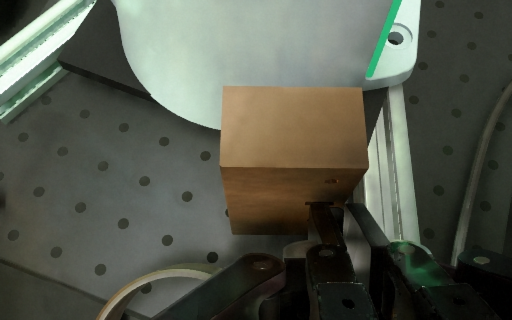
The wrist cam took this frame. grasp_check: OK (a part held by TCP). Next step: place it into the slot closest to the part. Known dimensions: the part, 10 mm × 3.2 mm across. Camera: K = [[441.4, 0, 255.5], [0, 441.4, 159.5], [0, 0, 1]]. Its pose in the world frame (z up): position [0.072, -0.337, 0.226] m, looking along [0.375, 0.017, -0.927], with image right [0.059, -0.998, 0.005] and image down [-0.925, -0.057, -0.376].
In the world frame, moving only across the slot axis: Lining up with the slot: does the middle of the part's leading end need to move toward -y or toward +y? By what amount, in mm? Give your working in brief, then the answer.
Move to the right ≈ -5.2 mm, along [0.05, -0.98, 0.17]
Move further from the camera ≈ 0.3 mm, along [0.01, -0.17, -0.99]
y: -5.2 × -0.98 + 0.3 × -0.17 = 5.0 mm
Answer: +y, 5.0 mm

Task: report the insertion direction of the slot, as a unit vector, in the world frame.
[1.00, 0.05, 0.00]

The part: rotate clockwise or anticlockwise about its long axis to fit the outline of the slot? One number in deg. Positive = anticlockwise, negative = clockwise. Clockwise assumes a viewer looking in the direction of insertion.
-7

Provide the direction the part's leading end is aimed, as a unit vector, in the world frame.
[1.00, 0.05, 0.01]

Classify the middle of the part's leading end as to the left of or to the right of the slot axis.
right

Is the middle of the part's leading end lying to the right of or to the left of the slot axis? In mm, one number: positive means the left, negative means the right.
-5.2

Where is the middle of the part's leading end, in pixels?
(333, 207)

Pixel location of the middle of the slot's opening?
(319, 203)

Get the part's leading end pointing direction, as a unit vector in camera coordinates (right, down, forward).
[0.01, -0.93, 0.36]

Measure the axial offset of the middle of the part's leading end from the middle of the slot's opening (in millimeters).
2.0 mm
